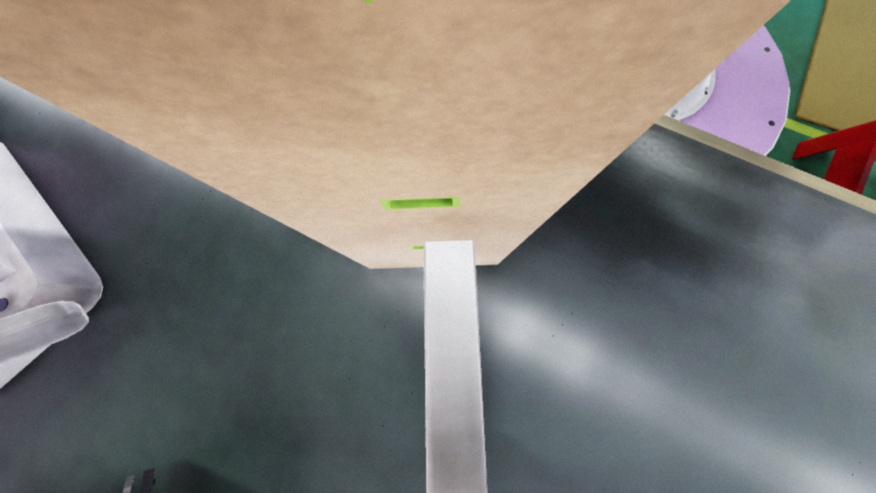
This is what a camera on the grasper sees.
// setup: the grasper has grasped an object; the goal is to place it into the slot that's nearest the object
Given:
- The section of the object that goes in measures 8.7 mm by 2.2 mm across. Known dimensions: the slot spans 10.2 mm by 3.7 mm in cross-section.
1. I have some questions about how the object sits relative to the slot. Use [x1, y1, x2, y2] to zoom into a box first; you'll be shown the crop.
[310, 100, 640, 430]
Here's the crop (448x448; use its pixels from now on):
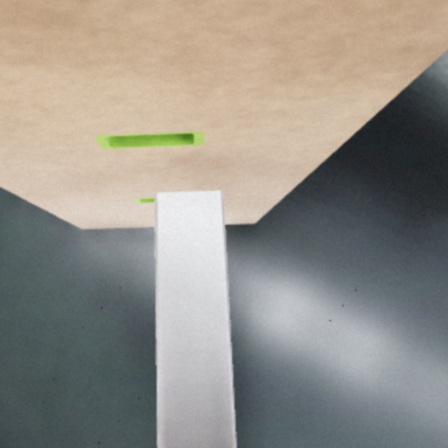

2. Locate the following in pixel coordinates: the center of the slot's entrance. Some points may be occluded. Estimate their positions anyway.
(150, 140)

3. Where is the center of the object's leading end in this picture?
(189, 192)

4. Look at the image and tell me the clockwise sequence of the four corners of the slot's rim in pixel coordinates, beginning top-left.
(104, 136), (194, 133), (193, 144), (110, 147)

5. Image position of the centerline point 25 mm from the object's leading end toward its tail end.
(194, 405)

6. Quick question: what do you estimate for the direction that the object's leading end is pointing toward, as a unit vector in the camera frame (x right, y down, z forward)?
[-0.02, -0.99, 0.12]

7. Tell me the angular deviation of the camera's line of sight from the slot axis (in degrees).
70°

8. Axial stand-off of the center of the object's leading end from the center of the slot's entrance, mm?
5 mm

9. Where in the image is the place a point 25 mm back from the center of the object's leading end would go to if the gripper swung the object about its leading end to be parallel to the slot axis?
(197, 413)

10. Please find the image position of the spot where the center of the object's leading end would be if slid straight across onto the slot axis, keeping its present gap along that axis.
(151, 186)

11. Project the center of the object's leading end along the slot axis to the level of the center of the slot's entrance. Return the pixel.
(187, 150)

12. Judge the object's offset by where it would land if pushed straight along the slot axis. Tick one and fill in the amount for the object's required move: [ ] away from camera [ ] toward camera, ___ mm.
Toward camera, 4 mm

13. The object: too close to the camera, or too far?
Too far

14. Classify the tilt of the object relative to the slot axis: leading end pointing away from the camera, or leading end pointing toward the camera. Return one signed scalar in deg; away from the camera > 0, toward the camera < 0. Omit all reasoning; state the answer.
-5
